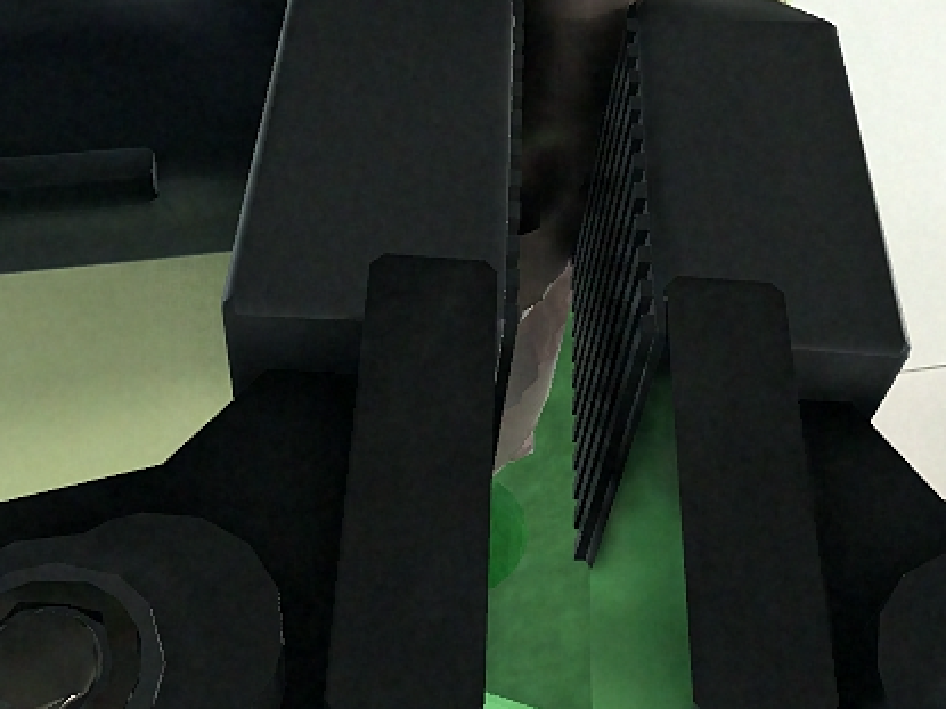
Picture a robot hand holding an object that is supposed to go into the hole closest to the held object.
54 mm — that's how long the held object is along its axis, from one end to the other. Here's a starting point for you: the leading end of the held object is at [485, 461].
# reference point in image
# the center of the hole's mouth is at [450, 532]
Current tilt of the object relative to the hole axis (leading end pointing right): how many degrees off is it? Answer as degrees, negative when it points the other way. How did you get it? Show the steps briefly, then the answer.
Leading end at [485, 461]
30 mm back along its center line: [550, 117]
If it were straight, that would be at [508, 74]
The difference has a component of 42.9 px right
At about 22.19 px/mm, that's 42.9 / 22.19 = 1.9 mm
Its rear end leans asin(1.9 / 30) = 4° that way, so its leading end points left
Answer: -4
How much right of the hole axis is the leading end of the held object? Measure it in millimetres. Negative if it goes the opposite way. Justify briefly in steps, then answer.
Leading end at [485, 461], hole at [450, 532]
Gap along the axis ≈ 11.5 mm
Pushed straight in, it lands at [480, 561]
Its miss has a component of 31.2 px right
Scale that way ≈ 14.76 px/mm
Offset = 31.2 / 14.76 = 2.1 mm
Answer: 2.1
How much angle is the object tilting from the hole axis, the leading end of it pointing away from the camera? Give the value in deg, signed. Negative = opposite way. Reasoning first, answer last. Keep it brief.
If it were straight, the object would be seen about 36° from end-on
It's seen about 31° from end-on
Its rear end leans 36 - 31 = 5° towards the camera, so its leading end points away from the camera
Answer: 5
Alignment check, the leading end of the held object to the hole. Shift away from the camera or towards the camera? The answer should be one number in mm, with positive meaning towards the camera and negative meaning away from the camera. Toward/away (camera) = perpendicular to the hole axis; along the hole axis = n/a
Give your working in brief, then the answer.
Leading end at [485, 461], hole at [450, 532]
Gap along the axis ≈ 11.5 mm
Pushed straight in, it lands at [480, 561]
Its miss has a component of 28.8 px towards the camera
Scale that way ≈ 12.74 px/mm
Offset = 28.8 / 12.74 = 2.3 mm
Answer: -2.3
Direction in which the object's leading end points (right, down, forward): [-0.17, 0.63, 0.76]
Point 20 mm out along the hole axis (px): [455, 342]
